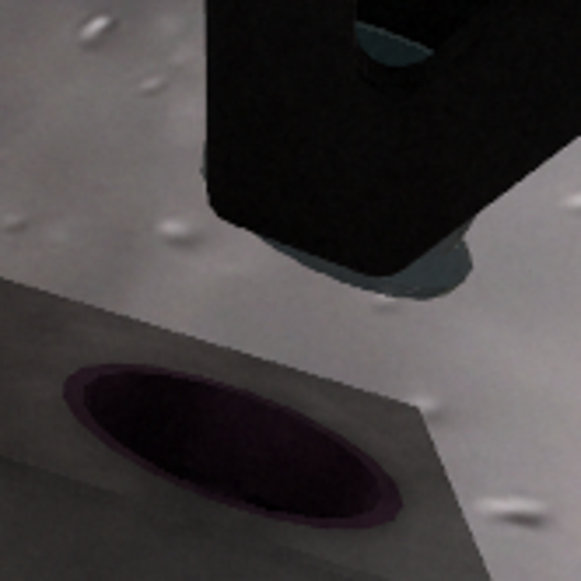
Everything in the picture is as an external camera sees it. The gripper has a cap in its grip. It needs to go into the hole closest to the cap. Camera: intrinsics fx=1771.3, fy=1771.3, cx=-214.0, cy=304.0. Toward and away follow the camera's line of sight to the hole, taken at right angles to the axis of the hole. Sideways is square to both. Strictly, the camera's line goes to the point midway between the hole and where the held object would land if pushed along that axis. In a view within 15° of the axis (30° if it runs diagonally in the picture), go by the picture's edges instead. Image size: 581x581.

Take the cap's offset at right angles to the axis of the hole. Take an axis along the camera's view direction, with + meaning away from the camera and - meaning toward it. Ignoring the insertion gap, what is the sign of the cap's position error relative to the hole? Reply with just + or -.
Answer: +
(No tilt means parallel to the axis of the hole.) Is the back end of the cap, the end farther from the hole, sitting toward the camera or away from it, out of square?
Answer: Toward the camera
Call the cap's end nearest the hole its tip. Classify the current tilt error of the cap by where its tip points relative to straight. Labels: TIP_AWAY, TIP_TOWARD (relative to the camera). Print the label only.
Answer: TIP_AWAY
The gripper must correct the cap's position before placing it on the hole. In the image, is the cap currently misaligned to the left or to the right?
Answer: To the right
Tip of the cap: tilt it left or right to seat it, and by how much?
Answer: Right by 8°
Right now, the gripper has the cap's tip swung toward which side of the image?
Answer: Left
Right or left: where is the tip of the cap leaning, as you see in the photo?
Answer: left
